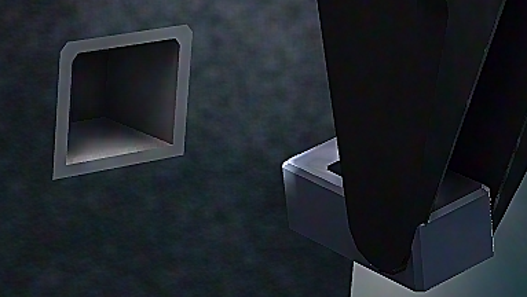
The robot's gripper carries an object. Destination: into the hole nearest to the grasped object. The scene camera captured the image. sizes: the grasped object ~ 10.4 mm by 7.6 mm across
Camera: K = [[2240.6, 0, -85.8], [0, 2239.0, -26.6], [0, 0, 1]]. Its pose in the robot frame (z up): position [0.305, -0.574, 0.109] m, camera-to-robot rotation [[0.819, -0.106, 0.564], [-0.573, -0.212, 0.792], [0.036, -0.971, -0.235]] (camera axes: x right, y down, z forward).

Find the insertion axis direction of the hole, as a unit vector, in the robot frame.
[0.00, 1.00, 0.00]

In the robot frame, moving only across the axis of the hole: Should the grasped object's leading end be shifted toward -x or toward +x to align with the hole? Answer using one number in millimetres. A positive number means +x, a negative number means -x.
-10.2

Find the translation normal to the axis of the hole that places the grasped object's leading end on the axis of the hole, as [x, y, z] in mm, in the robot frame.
[-10.2, 0.0, 4.3]

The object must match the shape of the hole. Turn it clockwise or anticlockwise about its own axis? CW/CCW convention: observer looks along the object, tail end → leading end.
Clockwise

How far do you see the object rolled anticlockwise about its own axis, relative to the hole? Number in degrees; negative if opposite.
14.2

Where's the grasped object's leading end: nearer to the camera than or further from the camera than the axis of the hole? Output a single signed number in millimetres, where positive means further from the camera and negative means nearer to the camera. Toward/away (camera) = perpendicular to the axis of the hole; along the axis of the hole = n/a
11.0

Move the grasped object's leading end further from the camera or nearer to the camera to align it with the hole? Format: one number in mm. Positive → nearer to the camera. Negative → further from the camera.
11.0

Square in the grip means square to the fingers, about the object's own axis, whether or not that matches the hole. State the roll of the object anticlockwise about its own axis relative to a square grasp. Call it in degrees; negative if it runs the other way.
17.2

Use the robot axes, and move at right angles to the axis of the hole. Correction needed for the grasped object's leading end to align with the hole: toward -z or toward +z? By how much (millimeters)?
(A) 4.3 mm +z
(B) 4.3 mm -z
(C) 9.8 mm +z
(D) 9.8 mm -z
A

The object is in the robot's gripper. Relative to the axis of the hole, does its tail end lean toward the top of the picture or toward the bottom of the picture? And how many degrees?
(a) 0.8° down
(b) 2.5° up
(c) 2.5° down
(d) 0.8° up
c

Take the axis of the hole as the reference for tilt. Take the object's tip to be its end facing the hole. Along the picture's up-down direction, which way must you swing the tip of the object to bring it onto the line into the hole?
Downward

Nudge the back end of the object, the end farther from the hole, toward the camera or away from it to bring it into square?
Away from it

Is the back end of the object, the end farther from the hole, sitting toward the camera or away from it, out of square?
Toward the camera
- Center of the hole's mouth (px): [123, 100]
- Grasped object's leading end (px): [320, 175]
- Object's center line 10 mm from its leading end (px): [387, 207]
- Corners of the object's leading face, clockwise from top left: [278, 161], [354, 125], [360, 189], [285, 226]
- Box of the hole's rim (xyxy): [66, 37, 180, 165]
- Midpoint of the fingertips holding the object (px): [410, 280]
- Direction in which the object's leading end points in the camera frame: [-0.52, -0.24, 0.82]
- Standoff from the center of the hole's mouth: 19.7 mm
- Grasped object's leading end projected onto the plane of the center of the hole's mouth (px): [192, 125]
